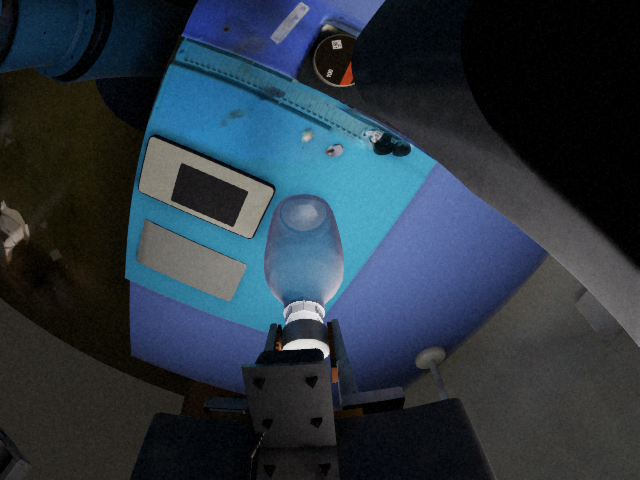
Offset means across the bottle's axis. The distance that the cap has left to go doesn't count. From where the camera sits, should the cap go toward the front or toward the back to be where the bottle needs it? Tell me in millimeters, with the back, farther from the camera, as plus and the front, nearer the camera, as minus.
-3.4 mm
